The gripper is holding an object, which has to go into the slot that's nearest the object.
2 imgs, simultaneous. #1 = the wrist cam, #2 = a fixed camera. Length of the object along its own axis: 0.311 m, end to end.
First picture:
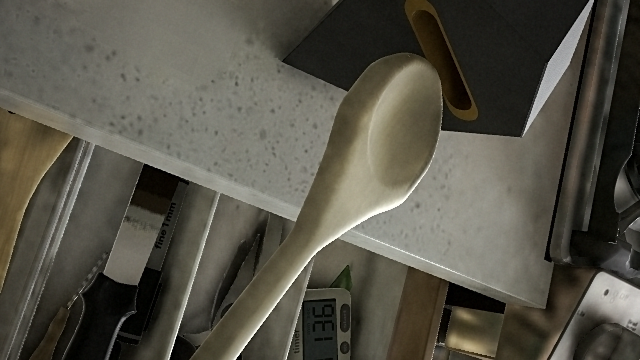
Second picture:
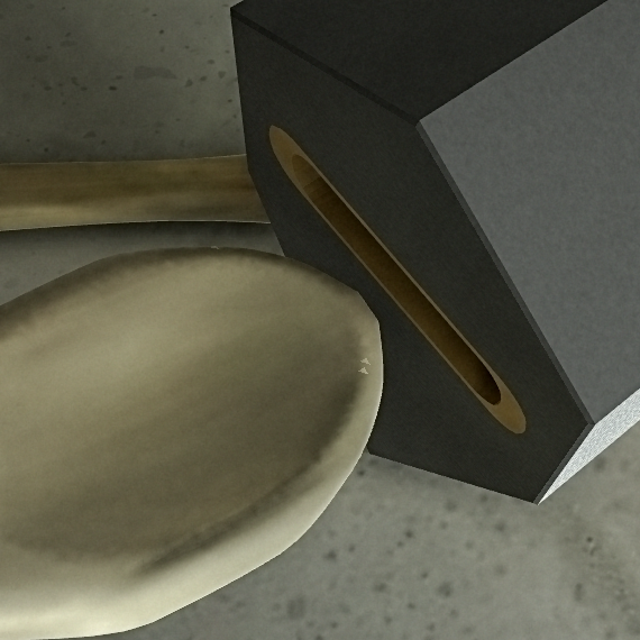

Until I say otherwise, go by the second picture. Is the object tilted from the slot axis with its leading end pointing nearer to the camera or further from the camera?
further
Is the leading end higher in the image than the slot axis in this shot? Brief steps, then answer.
Leading end at [368, 310], slot at [393, 279]
Gap along the axis ≈ 6.5 mm
Pushed straight in, it lands at [398, 289]
Its miss has a component of 11.3 px toward the bottom of the picture
Scale that way ≈ 5.99 px/mm
Offset = 11.3 / 5.99 = 1.9 mm
Final answer: no
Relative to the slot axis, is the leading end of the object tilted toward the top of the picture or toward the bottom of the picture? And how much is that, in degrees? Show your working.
Leading end at [368, 310]
50 mm back along its center line: [82, 457]
If it were straight, that would be at [105, 495]
The difference has a component of 43.6 px toward the top of the picture
At about 6.79 px/mm, that's 43.6 / 6.79 = 6.4 mm
Its tail end leans asin(6.4 / 50) = 7° that way, so its leading end points toward the bottom of the picture
Final answer: down, 7 deg
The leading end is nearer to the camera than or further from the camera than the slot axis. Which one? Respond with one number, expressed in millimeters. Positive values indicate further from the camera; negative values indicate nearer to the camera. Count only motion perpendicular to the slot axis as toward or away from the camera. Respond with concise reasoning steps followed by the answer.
The second picture: leading end at [368, 310], slot at [393, 279]
The first picture: leading end at [433, 74], slot at [442, 62]
Let g be the gap along the axis, d the offset away from the second picture's camera, and s the offset downward in the second picture
s ≈ 1.9 mm
In the second picture it looks 6.5 mm out along the axis: 0.95 g + 0.3 d = 6.5
In the first picture it looks 0.0 mm across the axis (right is positive): -0.85 d + 0.53 s = 0.0
Solving: g = 6.5 mm, d = 1.2 mm
Final answer: 1.2
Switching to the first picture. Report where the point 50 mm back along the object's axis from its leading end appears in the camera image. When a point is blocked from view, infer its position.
[379, 145]
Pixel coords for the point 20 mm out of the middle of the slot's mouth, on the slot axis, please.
[419, 92]
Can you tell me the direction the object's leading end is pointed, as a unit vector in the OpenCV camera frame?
[0.52, -0.65, 0.56]
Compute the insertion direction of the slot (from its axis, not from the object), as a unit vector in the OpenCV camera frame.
[0.56, -0.71, 0.43]
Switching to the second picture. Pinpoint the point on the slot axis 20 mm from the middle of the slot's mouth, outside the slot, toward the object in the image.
[296, 346]
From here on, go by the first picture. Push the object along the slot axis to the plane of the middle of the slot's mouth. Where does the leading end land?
[440, 65]
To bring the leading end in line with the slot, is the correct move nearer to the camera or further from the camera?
nearer
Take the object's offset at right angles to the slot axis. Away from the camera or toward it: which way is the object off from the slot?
away
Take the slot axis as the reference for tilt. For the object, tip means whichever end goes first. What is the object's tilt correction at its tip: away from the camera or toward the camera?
The tip needs 9° toward the camera.
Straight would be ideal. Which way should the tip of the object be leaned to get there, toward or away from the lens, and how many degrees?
Toward the lens, 9°
